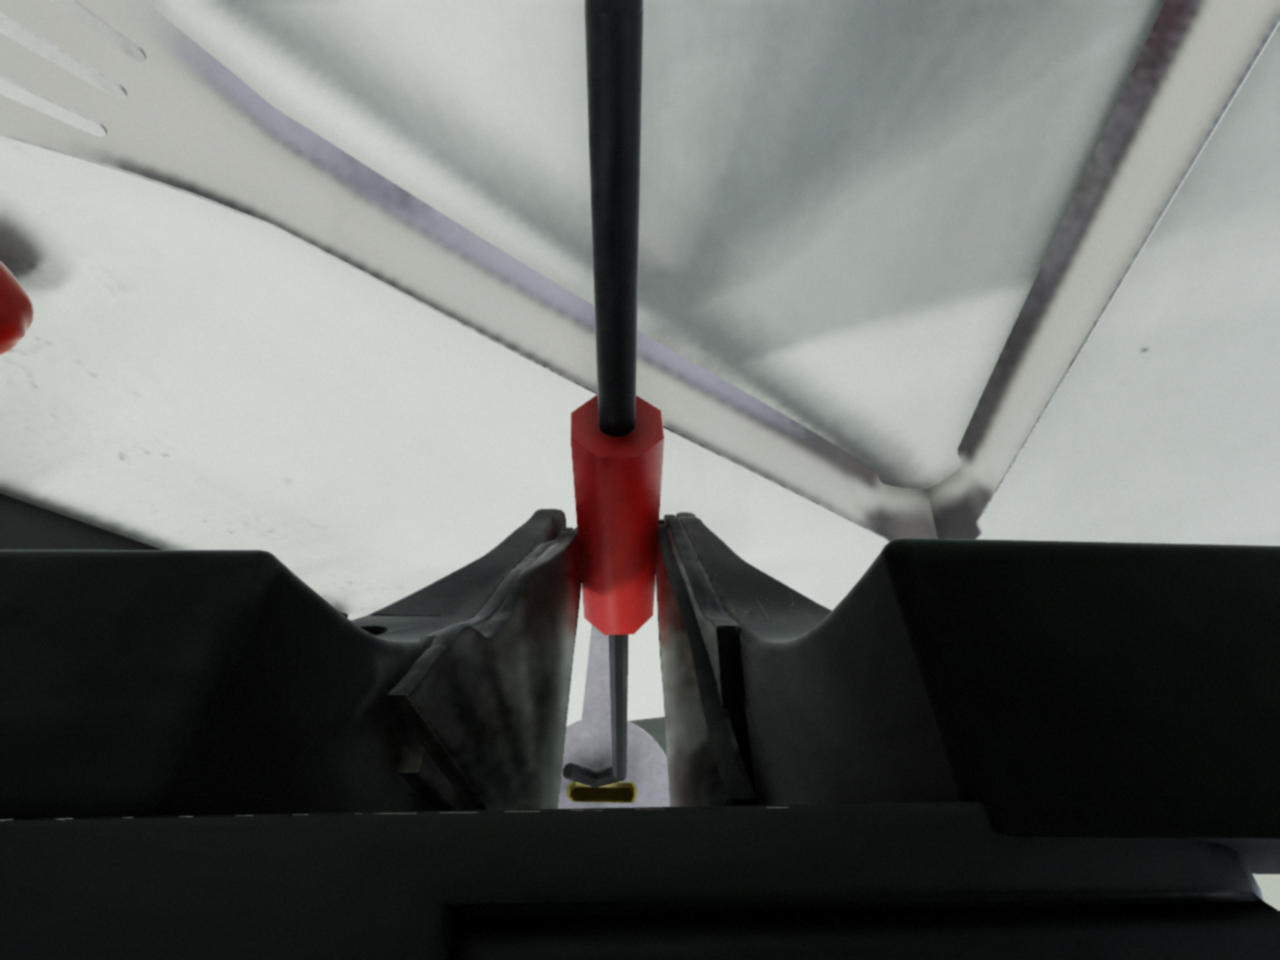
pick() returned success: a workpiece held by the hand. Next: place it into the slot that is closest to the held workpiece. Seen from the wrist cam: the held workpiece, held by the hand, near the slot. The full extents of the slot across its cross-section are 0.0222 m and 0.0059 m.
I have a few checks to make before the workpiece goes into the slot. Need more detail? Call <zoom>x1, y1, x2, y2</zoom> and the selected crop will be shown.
<zoom>500, 680, 670, 850</zoom>
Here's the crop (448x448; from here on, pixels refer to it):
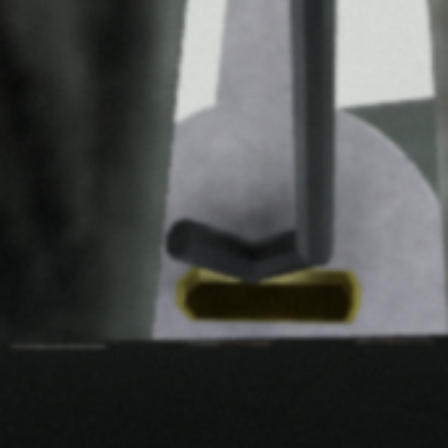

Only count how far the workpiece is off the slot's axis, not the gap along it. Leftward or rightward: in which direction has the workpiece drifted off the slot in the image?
Leftward

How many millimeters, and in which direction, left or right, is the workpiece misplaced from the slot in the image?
1.9 mm, left

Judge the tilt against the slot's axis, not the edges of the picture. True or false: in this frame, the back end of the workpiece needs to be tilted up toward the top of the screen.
False

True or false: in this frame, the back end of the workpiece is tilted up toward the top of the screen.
True

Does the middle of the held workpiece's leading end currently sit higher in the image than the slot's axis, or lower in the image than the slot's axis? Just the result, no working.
Higher

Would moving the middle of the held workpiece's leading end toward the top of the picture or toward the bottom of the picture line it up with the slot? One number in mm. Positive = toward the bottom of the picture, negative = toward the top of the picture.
2.5

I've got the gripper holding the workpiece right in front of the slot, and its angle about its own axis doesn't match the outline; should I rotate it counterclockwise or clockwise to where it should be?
Rotate it 3° clockwise.

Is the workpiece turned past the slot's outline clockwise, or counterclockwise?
counterclockwise

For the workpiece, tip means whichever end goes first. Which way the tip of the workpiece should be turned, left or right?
It should be turned to the left.

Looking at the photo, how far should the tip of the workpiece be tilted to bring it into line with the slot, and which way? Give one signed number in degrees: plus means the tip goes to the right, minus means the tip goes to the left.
-3°
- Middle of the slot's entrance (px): [268, 295]
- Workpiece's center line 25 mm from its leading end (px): [249, 197]
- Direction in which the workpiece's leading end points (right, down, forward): [-0.02, 0.66, 0.75]

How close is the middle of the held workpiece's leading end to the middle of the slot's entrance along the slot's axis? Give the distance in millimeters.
Can't tell exactly from nearly end-on: probably 0 to 15 mm. A side view would settle it.
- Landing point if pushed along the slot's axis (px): [254, 274]
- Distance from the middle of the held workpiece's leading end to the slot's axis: 3.2 mm
